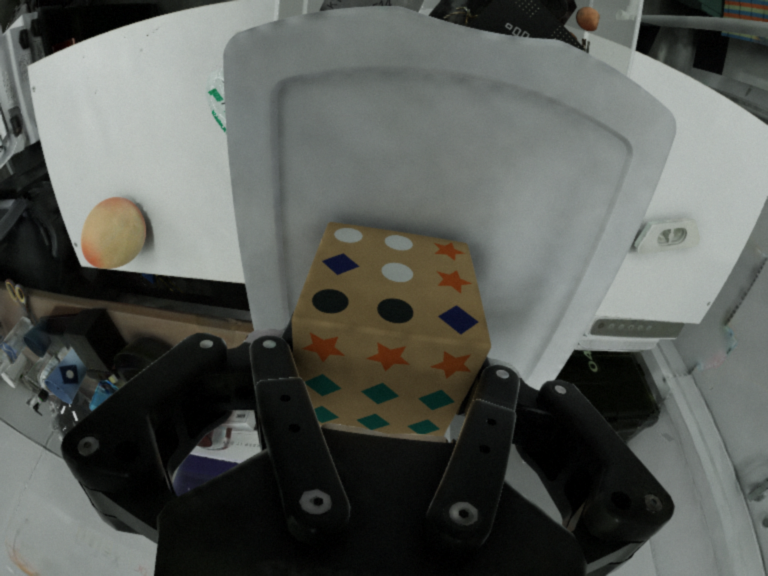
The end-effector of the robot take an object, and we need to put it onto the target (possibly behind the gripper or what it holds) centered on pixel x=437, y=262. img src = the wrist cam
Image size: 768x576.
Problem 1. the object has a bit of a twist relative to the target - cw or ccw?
cw
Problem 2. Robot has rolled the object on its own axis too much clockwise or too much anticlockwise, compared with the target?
clockwise
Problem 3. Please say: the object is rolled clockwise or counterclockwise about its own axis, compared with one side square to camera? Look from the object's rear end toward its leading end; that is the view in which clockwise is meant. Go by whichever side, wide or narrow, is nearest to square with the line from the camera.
clockwise
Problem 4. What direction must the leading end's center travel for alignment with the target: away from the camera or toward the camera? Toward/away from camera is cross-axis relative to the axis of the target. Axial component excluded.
toward
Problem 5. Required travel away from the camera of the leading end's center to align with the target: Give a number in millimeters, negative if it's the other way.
-10.9
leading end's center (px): (388, 286)
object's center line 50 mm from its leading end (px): (381, 375)
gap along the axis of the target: 2.8 mm
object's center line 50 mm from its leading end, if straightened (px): (380, 374)
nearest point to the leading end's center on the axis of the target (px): (438, 265)
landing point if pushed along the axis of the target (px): (389, 282)
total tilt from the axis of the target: 0 deg
